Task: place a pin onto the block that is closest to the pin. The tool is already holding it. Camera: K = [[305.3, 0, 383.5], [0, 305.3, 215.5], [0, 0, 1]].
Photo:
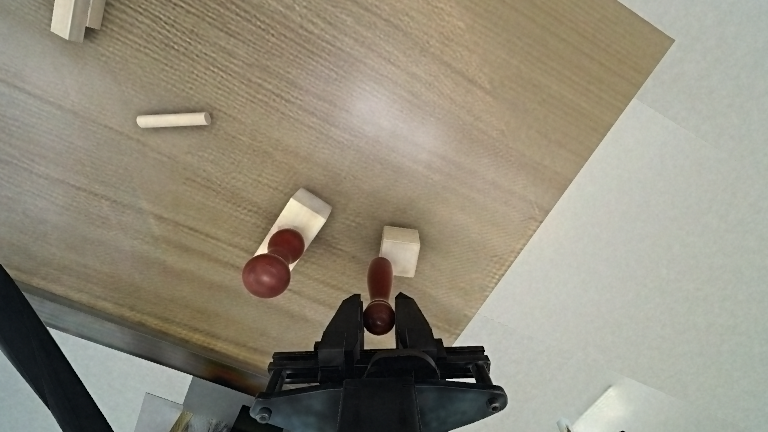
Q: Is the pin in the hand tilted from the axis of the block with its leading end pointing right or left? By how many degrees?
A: 0 degrees
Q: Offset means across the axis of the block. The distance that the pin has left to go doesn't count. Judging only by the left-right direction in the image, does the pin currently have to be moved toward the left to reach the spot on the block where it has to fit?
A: No
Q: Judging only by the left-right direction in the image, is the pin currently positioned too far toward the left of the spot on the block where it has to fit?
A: Yes
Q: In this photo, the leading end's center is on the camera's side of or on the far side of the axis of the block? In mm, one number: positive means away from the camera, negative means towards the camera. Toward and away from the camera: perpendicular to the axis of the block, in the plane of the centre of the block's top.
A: 4.7
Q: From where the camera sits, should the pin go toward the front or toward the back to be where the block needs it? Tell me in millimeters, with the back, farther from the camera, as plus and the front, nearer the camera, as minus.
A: -4.7 mm
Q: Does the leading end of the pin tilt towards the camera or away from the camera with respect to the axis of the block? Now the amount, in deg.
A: Away, 3 degrees
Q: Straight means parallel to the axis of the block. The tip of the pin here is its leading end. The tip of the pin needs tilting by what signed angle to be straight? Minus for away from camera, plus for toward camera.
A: +3°
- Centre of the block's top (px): (398, 259)
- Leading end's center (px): (380, 267)
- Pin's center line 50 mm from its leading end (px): (379, 304)
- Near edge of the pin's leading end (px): (379, 256)
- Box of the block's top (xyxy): [377, 239, 420, 278]
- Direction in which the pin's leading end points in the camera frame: [0.00, -0.29, 0.96]
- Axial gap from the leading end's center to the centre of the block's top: 2.2 mm
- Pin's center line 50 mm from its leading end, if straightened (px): (379, 308)
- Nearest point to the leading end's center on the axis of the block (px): (399, 260)
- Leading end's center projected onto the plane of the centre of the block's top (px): (380, 265)
